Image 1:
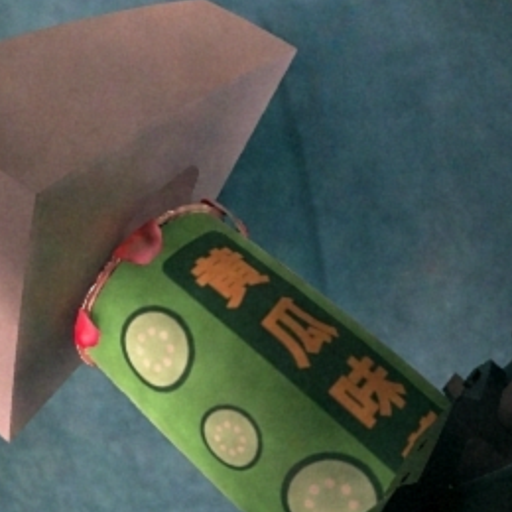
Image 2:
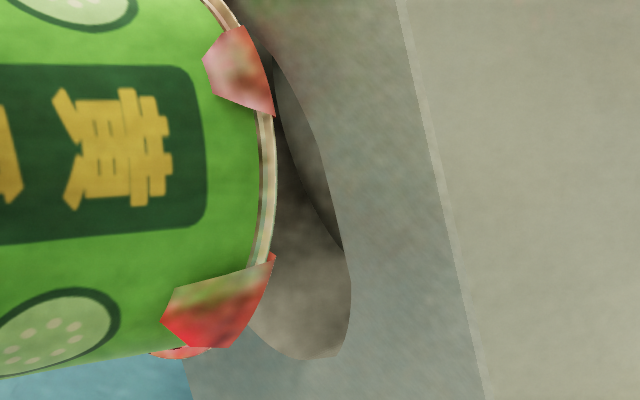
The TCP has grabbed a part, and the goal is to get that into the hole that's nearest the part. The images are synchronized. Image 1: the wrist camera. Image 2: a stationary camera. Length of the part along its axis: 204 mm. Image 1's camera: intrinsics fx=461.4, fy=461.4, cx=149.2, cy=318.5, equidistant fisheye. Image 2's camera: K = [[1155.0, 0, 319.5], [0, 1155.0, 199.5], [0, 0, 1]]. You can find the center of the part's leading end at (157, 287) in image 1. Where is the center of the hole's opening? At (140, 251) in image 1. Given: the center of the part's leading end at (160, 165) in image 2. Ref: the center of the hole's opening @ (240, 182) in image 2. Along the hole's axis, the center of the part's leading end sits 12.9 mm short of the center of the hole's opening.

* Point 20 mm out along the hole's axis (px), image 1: (186, 284)
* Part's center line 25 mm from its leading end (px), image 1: (209, 333)
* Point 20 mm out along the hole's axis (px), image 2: (139, 220)
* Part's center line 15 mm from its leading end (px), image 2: (84, 169)
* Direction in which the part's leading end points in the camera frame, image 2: [0.75, -0.07, 0.66]
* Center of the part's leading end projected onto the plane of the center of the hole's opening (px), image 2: (225, 142)
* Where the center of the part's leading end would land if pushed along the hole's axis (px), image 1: (127, 265)
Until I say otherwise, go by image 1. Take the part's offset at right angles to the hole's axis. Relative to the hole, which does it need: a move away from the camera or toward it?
away
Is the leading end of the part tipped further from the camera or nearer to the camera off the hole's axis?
Further
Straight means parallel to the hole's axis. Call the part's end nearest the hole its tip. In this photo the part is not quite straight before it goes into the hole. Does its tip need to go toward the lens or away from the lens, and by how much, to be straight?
Toward the lens, 20.3°
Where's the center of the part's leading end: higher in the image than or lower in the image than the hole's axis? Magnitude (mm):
7 mm lower
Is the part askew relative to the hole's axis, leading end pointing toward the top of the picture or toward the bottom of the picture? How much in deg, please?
3.8° up
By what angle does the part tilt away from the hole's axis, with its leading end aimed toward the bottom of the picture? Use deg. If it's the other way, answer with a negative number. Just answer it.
-3.8
